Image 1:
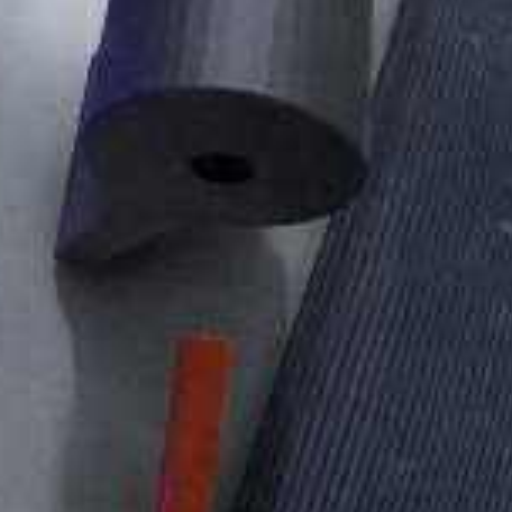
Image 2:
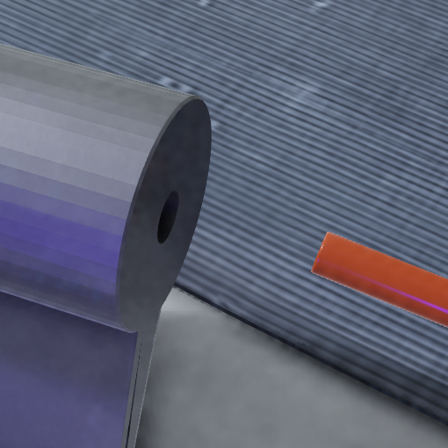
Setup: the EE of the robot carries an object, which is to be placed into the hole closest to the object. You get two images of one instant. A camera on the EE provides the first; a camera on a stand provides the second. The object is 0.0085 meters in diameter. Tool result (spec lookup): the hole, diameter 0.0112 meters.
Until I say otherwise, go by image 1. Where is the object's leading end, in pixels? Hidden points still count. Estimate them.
[204, 338]
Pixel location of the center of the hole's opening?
[222, 169]
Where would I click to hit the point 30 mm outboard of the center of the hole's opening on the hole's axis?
[202, 333]
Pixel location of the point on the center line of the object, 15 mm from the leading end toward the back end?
[191, 432]
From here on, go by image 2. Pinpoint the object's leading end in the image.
[319, 251]
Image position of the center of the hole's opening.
[168, 216]
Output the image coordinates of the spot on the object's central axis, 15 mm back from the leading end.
[392, 281]
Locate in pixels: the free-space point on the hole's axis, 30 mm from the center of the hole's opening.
[310, 259]
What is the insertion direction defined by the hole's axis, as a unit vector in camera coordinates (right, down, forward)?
[-0.92, -0.29, 0.24]
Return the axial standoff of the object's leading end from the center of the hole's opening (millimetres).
31 mm
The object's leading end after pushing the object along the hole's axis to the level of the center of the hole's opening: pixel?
[168, 207]
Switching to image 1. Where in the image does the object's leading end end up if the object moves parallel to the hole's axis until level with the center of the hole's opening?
[225, 162]
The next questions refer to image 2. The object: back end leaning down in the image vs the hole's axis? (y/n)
yes
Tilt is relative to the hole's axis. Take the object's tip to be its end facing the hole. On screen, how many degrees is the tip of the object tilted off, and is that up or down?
5°, up
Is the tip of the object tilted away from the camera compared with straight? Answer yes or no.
no
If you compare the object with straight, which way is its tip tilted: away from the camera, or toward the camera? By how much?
Toward the camera, 7 degrees
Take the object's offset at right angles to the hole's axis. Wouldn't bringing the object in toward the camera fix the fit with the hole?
No
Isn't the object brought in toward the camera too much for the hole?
Yes
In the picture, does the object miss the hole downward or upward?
It misses upward in the picture.
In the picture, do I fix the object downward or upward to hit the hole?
Fix it downward in the picture.
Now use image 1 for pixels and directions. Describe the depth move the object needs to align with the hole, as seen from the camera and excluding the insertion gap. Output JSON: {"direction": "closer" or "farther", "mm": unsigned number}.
{"direction": "farther", "mm": 3}
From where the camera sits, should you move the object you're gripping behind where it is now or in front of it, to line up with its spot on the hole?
Behind
